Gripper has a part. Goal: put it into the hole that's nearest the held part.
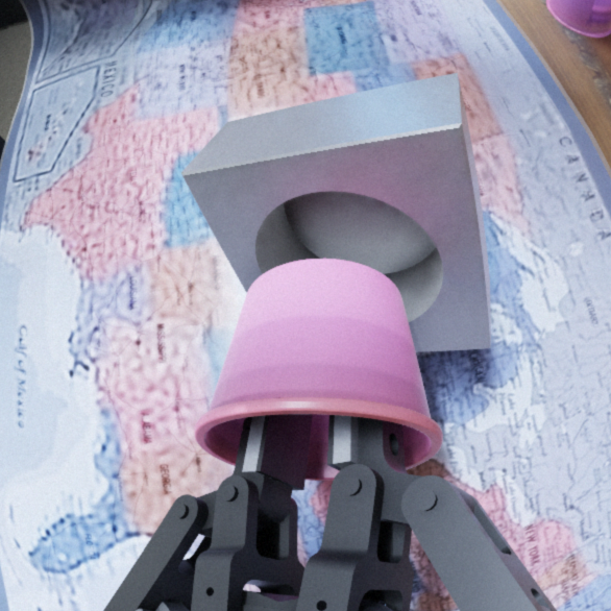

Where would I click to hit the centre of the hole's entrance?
[346, 270]

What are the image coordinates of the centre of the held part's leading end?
[323, 309]

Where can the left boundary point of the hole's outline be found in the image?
[255, 242]

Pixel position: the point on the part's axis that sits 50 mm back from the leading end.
[318, 444]

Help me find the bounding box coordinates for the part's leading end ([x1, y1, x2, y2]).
[245, 257, 402, 348]

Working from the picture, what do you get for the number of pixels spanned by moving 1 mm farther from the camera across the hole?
2.0

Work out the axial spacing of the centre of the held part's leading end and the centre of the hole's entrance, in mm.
7 mm

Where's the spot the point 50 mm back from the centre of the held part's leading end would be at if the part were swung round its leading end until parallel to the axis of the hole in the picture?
[279, 434]

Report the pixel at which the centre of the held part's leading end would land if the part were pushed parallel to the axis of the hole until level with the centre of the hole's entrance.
[328, 294]

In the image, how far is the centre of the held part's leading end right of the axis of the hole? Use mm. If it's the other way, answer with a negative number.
-3

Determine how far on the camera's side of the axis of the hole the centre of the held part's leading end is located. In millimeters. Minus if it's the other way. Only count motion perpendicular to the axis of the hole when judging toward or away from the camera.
-15

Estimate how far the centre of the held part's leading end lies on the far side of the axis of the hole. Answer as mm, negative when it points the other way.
15

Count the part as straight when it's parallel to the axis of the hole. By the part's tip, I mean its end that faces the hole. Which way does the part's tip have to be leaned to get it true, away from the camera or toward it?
Away

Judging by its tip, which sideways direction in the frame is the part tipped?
Left

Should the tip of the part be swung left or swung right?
It should be swung right.
